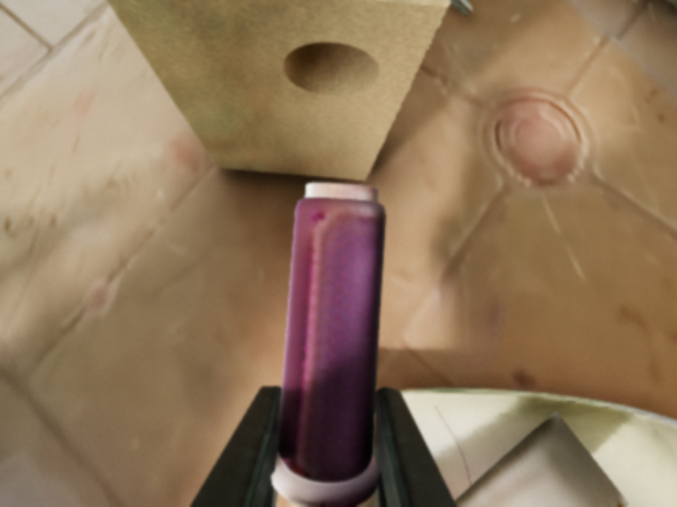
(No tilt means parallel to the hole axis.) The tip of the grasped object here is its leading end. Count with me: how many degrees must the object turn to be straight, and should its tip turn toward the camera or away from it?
12 degrees, away from the camera.
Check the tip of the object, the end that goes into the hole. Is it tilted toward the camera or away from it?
Toward the camera
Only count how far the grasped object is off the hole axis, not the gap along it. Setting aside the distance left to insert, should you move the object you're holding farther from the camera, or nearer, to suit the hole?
Farther
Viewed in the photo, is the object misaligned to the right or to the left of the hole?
Right
